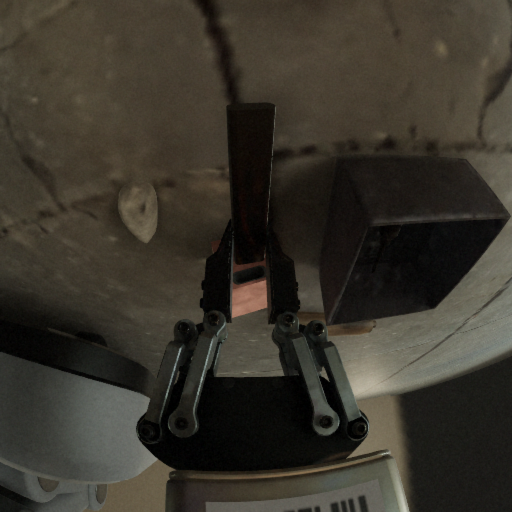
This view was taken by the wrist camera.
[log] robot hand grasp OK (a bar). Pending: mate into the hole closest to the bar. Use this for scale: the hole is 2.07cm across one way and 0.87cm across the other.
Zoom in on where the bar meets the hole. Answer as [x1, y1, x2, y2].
[180, 170, 310, 300]
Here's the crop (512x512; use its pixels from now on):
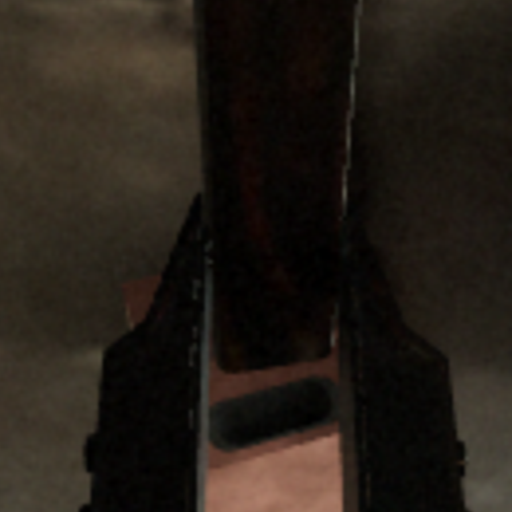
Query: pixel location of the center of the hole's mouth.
(274, 412)
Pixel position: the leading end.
(273, 348)
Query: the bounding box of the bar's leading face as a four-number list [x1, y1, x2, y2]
[213, 323, 332, 374]
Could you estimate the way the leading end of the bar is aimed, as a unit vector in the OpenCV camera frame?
[-0.03, 0.61, 0.79]
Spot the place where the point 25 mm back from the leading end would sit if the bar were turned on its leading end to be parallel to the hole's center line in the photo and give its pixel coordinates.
(272, 248)
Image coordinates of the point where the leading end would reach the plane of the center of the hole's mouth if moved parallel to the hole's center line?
(273, 392)
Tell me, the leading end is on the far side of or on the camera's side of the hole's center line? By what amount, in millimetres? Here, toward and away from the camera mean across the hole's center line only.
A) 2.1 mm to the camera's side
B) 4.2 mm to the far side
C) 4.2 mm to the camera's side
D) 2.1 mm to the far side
B
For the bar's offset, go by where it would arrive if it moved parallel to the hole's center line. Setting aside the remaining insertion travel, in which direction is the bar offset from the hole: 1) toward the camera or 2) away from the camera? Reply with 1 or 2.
2
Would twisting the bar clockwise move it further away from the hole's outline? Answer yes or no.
Yes
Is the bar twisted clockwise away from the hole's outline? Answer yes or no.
Yes
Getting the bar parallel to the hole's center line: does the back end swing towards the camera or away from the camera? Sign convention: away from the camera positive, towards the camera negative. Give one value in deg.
-1
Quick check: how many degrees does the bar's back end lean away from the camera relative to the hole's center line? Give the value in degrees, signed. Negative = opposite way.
1
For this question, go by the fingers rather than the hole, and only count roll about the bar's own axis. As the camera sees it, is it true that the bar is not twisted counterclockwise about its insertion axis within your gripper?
No
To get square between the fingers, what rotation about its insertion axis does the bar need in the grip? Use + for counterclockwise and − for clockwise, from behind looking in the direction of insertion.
-11°
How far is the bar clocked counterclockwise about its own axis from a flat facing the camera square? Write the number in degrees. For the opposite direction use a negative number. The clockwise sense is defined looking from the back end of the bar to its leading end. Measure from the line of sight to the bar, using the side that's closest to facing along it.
12
